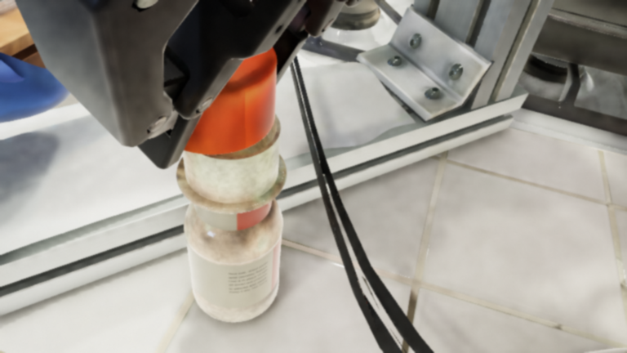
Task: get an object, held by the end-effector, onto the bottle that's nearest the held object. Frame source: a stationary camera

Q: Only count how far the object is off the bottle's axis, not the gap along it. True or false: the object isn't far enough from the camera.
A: True
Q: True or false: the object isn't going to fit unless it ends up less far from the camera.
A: False
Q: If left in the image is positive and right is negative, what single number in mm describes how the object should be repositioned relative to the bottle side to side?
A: -5.5 mm
